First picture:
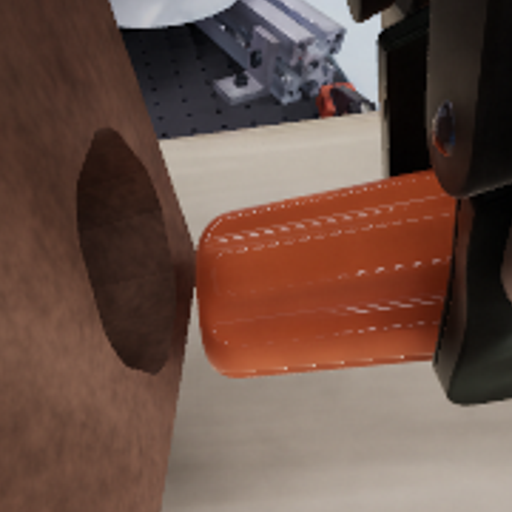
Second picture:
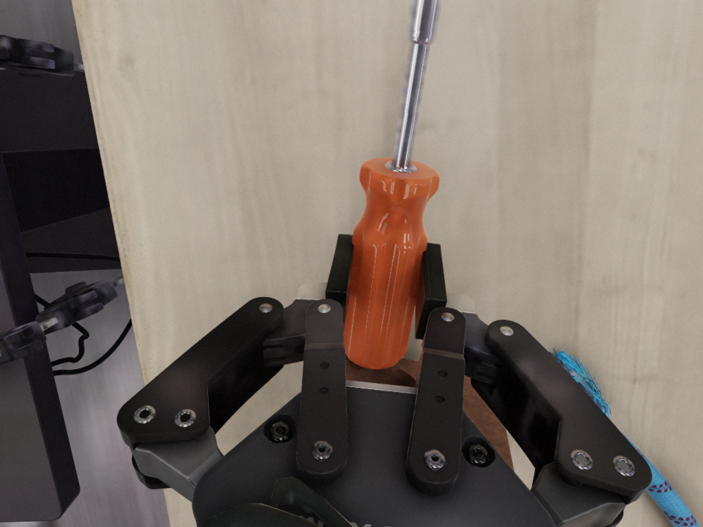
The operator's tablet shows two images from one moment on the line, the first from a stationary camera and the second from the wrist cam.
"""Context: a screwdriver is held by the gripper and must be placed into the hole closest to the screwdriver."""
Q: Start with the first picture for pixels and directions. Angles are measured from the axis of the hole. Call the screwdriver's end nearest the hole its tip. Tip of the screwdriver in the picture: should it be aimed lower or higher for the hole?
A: lower
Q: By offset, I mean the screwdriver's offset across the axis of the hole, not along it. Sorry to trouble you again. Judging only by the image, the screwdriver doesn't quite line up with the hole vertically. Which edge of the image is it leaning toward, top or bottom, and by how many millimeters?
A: Bottom, 9 mm
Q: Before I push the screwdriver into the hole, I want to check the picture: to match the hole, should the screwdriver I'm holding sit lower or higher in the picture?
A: higher
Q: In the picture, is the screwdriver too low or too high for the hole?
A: It's too low in the picture.
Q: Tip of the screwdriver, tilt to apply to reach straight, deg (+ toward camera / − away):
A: -9°
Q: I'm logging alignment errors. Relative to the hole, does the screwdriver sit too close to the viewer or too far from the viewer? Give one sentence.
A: It sits too far from the viewer.
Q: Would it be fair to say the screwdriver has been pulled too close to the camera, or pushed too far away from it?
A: pushed
